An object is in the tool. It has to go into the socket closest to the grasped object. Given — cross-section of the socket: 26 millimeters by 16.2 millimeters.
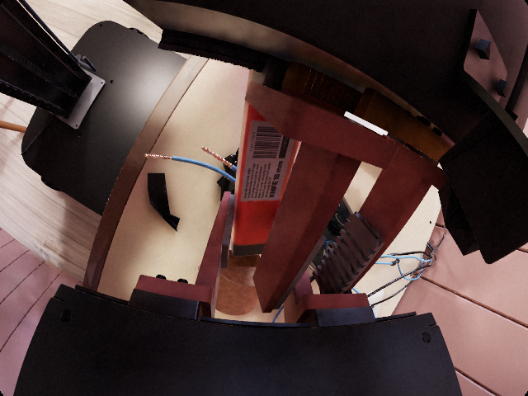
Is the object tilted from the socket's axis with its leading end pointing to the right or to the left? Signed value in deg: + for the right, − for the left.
6

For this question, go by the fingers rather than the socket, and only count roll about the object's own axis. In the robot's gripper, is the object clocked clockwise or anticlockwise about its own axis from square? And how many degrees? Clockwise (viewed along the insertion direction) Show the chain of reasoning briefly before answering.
Across its leading end, its midline runs from [231, 249] to [263, 246]
Square in the fingers, that would run from [231, 246] to [264, 249]
So it's rolled about 13° anticlockwise
Answer: Anticlockwise, 13°

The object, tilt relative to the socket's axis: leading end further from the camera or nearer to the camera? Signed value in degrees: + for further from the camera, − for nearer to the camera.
15

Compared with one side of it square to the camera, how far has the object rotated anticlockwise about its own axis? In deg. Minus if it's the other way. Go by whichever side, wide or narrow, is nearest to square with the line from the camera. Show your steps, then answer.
Across its leading end, its midline runs from [231, 249] to [263, 246]
Square to the camera, that would run from [231, 244] to [264, 251]
So it's rolled about 19° anticlockwise
Answer: 19
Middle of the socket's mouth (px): [244, 258]
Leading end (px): [247, 248]
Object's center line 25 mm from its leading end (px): [252, 226]
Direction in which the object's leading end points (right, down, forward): [-0.16, 0.72, 0.67]
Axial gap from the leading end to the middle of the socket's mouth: 9.5 mm
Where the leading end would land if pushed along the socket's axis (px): [244, 256]
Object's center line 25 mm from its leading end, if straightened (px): [258, 221]
